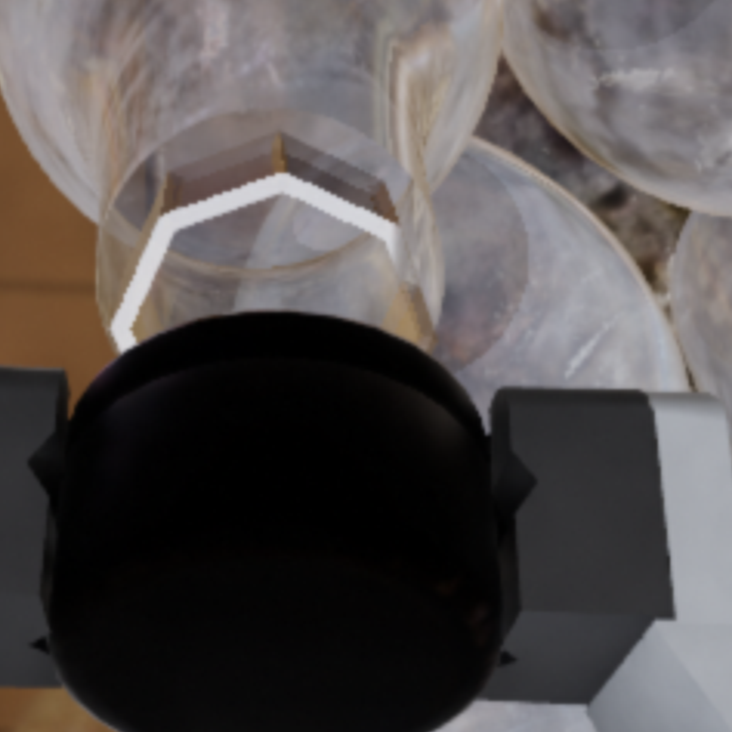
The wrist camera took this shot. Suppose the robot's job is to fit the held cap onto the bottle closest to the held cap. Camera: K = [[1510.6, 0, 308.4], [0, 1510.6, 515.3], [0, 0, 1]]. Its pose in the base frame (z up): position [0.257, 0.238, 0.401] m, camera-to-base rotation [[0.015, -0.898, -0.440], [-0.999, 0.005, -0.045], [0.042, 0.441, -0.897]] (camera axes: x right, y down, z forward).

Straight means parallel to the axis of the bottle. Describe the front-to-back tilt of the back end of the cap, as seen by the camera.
Leaning away from the camera

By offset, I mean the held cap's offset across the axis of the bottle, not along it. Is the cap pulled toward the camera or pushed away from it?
pushed

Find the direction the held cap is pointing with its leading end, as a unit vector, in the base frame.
[0.44, -0.02, -0.90]

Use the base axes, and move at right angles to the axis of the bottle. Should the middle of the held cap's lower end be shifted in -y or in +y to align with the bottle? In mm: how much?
-y, 0.1 mm

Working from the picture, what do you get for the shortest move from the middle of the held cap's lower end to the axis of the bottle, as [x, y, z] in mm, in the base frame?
[6.1, -0.1, 0.0]

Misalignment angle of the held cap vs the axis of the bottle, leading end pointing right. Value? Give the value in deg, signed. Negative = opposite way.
3
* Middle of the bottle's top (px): (275, 334)
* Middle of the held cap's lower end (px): (276, 458)
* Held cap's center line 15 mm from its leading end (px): (276, 633)
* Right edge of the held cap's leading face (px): (486, 453)
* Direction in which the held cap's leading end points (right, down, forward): [-0.01, -0.79, 0.62]
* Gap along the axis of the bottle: 9.5 mm
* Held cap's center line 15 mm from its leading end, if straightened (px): (282, 555)
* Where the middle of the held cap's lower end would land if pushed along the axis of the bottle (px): (273, 409)
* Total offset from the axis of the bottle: 6.1 mm
